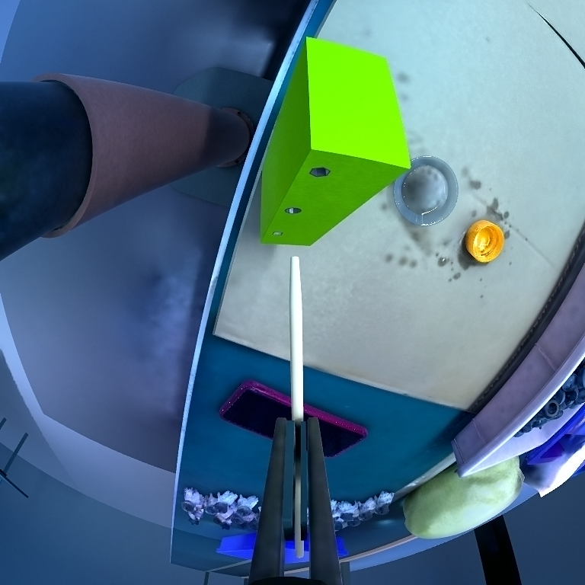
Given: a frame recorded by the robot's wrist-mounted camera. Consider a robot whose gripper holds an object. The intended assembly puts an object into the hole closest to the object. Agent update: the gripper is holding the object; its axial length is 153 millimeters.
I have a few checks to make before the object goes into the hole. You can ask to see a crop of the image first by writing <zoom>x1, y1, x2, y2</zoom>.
<zoom>230, 190, 380, 340</zoom>
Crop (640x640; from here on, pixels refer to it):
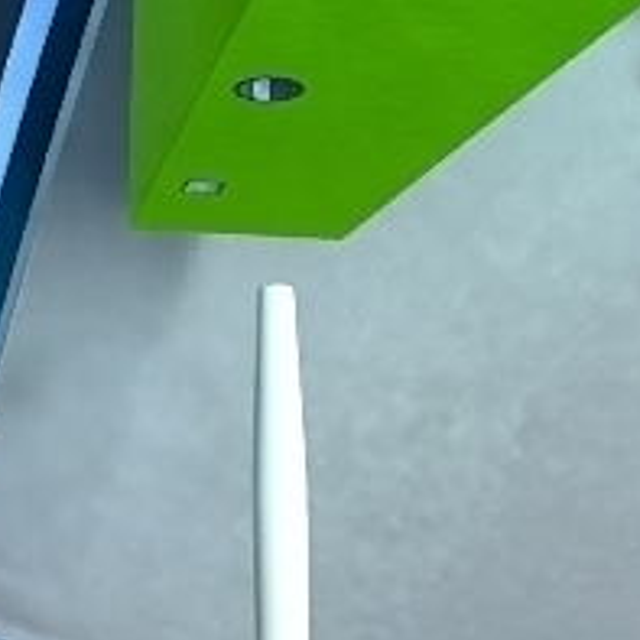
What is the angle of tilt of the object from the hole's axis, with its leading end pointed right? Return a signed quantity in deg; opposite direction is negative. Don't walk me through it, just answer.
-0.9
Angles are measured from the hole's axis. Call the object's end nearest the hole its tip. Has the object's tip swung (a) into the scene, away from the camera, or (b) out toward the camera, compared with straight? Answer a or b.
b
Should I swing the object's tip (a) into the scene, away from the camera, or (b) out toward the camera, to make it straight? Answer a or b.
a
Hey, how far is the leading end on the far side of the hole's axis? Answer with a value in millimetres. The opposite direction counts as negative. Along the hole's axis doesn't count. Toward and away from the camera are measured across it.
3.3
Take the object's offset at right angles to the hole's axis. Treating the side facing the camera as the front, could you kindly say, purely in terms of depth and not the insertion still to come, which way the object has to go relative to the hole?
Toward the front
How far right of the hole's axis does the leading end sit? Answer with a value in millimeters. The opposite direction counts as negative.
0.5
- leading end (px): (275, 283)
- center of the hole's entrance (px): (269, 89)
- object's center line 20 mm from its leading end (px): (279, 504)
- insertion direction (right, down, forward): [0.00, -1.00, 0.08]
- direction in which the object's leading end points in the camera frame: [-0.02, -1.00, 0.02]
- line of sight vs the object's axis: 81.6°
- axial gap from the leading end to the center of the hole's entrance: 17.6 mm
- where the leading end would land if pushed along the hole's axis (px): (274, 101)
